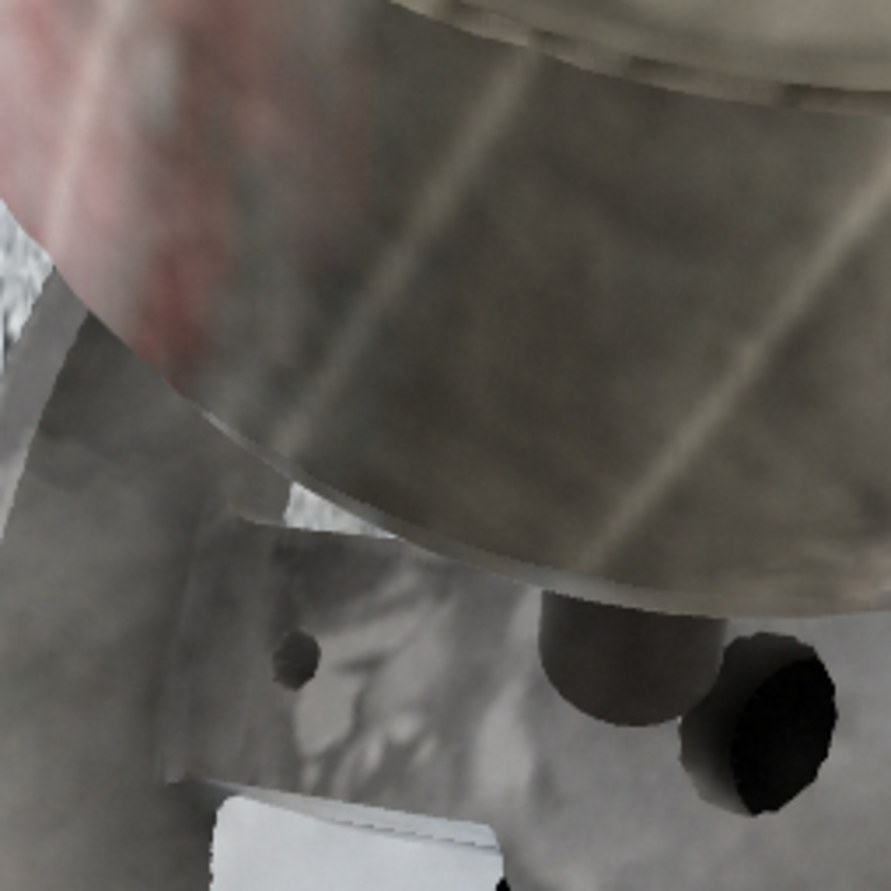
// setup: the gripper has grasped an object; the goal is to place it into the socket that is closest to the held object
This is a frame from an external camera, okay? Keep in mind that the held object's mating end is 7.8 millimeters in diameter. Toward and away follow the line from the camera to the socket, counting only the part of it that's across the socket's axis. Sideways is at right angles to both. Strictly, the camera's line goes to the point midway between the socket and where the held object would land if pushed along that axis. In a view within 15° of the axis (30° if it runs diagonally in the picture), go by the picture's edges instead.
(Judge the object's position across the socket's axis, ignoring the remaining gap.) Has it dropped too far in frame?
No
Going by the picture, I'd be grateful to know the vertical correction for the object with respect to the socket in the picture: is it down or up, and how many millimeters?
Down, 0.9 mm
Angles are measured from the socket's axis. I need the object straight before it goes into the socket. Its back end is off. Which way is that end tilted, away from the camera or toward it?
Toward the camera.
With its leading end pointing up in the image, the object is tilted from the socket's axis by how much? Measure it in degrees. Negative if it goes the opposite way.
-27.6
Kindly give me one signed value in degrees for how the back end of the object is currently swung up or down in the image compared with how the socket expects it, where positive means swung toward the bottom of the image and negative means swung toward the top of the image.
-27.6°
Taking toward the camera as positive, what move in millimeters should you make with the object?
1.8 mm
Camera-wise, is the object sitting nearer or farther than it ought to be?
farther
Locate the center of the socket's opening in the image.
(756, 724)
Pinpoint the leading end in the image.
(630, 644)
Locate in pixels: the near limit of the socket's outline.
(825, 754)
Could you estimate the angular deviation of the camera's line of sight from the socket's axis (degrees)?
36.9°
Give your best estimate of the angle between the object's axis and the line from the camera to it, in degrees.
28.9°
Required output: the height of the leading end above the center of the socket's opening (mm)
7.9 mm
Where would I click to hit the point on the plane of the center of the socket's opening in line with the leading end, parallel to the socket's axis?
(735, 691)
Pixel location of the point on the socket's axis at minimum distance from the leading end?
(652, 678)
